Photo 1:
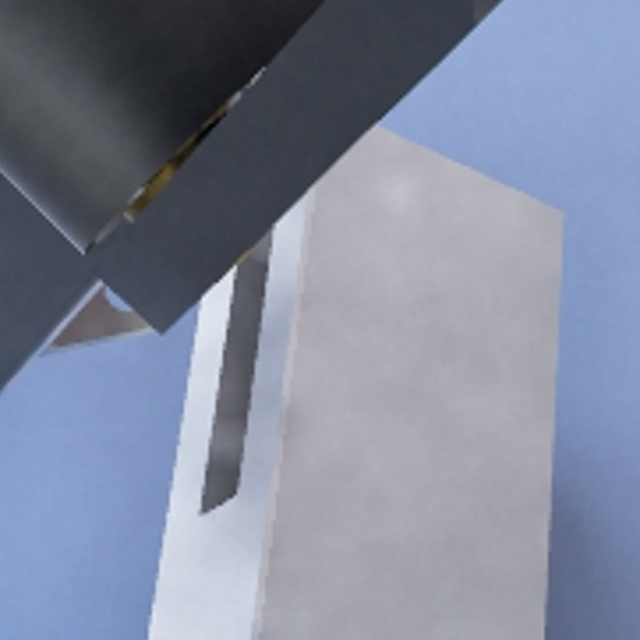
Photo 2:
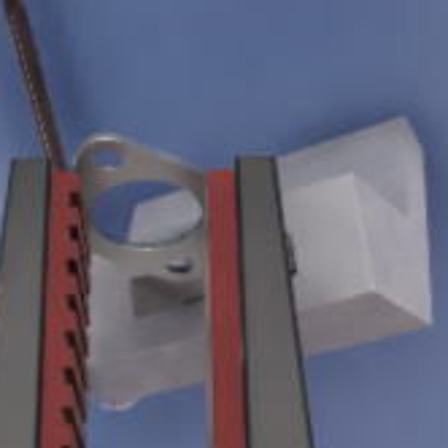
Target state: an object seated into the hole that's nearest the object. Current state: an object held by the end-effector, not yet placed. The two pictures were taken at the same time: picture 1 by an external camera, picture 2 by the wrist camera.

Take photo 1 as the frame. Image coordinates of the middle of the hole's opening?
(238, 365)

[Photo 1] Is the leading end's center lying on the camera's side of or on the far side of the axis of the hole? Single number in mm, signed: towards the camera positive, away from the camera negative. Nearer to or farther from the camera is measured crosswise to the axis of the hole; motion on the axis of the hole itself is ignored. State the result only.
1

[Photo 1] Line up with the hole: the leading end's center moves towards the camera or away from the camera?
away

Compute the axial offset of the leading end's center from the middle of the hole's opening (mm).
8

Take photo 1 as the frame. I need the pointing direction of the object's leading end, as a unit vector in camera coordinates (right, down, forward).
[0.93, 0.34, -0.09]

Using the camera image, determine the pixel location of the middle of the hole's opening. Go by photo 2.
(210, 276)

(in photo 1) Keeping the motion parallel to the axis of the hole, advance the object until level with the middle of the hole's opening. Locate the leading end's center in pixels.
(252, 347)

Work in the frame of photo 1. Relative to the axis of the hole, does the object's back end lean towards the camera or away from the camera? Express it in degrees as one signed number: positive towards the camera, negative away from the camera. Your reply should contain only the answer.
-20

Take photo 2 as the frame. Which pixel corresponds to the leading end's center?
(189, 277)

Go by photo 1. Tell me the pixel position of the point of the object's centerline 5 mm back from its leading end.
(109, 289)

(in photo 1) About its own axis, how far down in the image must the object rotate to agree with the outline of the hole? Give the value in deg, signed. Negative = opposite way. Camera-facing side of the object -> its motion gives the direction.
1

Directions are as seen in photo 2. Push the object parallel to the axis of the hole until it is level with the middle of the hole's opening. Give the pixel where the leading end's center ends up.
(217, 289)

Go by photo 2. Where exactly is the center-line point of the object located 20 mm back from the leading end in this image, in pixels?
(130, 189)

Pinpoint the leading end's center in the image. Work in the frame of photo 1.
(167, 311)

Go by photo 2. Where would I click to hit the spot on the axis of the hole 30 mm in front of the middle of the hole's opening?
(94, 222)

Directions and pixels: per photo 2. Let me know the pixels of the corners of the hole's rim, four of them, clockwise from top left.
(129, 279), (290, 231), (298, 273), (134, 319)

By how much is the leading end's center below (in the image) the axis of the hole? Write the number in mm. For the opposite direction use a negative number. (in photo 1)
-2

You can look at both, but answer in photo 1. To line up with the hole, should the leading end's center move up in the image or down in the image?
down
